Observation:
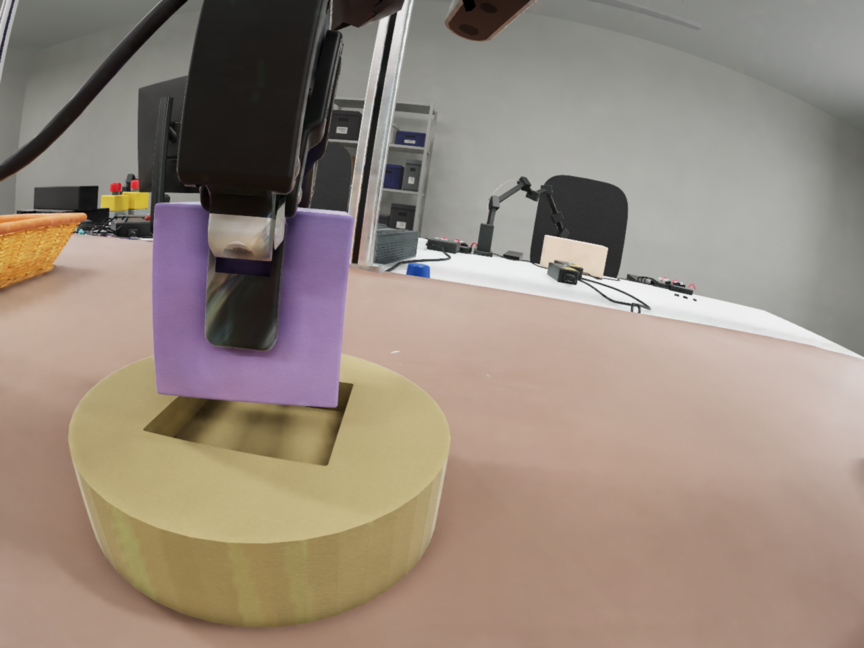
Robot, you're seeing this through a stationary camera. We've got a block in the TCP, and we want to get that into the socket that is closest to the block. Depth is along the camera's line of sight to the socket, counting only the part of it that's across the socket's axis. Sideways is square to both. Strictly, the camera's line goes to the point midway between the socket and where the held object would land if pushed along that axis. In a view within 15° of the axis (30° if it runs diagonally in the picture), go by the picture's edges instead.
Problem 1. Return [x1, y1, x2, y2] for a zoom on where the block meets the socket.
[30, 180, 440, 590]
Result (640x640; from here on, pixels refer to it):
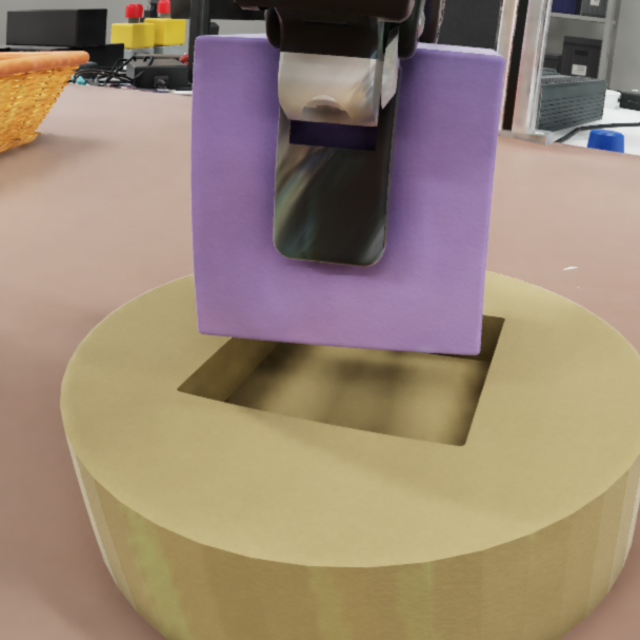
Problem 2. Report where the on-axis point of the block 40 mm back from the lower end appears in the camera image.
x=360, y=131
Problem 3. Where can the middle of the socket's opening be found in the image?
x=356, y=351
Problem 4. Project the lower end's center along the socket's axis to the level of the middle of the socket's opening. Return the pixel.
x=354, y=343
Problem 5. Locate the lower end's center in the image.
x=354, y=295
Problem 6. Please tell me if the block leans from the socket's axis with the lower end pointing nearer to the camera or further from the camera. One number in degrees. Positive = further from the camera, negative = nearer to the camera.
-1
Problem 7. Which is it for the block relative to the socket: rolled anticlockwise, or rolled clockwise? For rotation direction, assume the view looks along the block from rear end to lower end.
Anticlockwise
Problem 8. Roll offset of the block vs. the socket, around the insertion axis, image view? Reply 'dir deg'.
ccw 11
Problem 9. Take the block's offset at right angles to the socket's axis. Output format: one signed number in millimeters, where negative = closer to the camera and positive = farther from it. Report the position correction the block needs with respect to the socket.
-4.9
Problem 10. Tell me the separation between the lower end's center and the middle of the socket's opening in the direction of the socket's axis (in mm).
13.0 mm
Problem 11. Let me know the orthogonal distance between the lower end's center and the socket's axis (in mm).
4.9 mm
